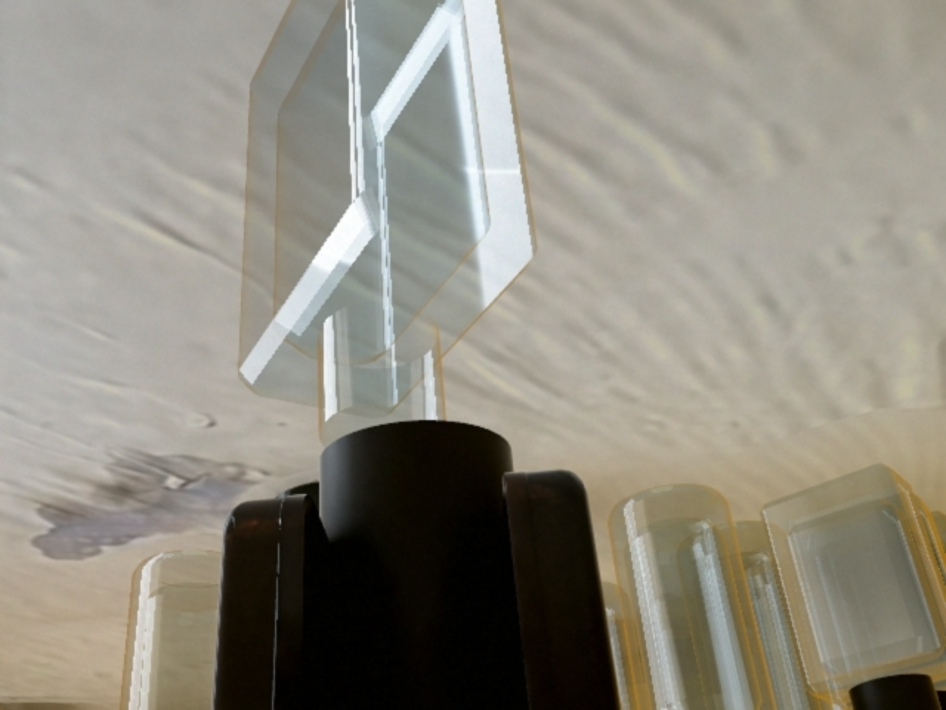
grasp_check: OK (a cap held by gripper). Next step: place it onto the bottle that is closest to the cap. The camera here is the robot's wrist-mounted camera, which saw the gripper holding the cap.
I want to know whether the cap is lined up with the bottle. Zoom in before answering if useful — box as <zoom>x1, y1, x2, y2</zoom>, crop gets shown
<zoom>190, 200, 700, 710</zoom>
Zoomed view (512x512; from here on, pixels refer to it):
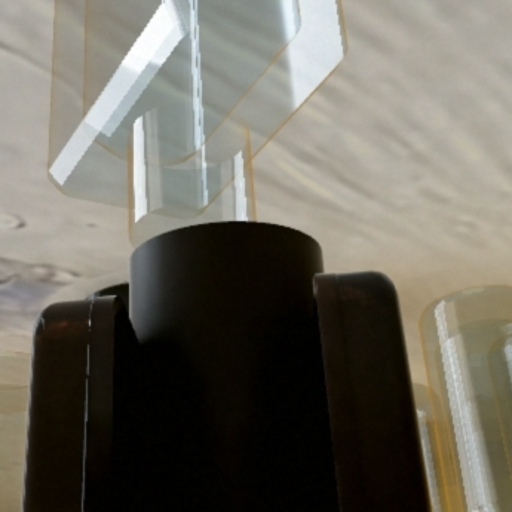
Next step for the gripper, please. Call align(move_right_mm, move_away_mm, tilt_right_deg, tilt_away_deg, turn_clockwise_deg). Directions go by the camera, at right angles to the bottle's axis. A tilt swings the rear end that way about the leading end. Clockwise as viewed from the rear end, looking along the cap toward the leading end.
align(-3.1, -3.4, 0, -5, 0)
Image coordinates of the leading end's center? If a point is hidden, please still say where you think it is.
[226, 261]
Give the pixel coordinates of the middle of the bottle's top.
[193, 234]
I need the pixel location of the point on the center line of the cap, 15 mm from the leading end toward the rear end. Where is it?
[234, 411]
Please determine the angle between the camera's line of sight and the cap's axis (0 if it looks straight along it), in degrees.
68
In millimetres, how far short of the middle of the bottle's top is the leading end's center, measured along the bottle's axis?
1 mm
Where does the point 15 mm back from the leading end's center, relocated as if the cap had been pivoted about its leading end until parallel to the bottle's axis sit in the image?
[235, 406]
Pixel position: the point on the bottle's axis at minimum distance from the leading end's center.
[193, 247]
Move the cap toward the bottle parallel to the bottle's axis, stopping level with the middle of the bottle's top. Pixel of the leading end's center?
[225, 249]
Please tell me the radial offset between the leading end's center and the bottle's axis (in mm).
5
